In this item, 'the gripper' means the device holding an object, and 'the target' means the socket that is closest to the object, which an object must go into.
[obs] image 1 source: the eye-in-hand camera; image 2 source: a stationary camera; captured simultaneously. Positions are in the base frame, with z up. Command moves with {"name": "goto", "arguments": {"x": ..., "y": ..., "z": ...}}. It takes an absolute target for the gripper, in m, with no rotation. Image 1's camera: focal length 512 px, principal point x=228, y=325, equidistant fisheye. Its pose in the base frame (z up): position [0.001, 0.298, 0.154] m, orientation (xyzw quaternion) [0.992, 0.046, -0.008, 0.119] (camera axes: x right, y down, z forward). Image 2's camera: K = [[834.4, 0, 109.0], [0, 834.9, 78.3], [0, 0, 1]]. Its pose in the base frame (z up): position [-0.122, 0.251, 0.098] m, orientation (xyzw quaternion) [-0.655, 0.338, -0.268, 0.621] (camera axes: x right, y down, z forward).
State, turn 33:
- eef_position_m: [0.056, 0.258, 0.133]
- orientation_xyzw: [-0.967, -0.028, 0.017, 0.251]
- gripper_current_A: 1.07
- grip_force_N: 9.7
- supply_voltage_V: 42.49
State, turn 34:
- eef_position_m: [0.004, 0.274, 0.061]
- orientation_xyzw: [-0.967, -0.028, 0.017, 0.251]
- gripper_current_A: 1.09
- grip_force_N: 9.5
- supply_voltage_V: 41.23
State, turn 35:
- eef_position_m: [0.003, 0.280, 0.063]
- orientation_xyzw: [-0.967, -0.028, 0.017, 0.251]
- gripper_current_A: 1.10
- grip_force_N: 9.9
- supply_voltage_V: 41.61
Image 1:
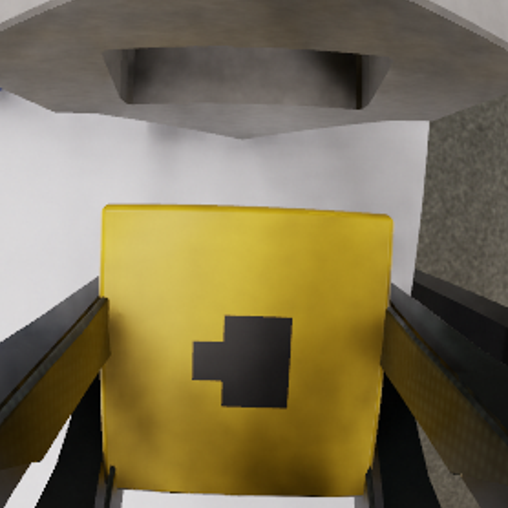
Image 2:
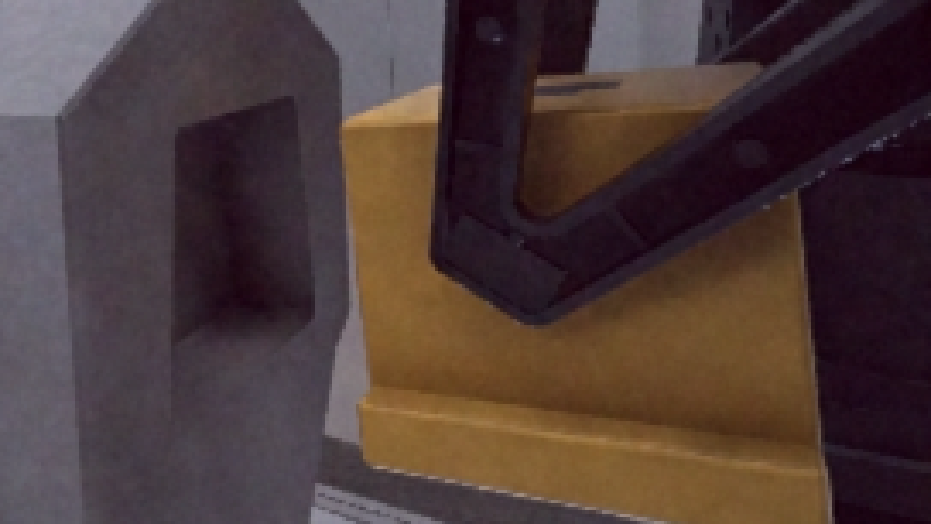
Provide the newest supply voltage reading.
41.61 V

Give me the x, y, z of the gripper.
[0.003, 0.280, 0.063]

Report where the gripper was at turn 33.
[0.056, 0.258, 0.133]
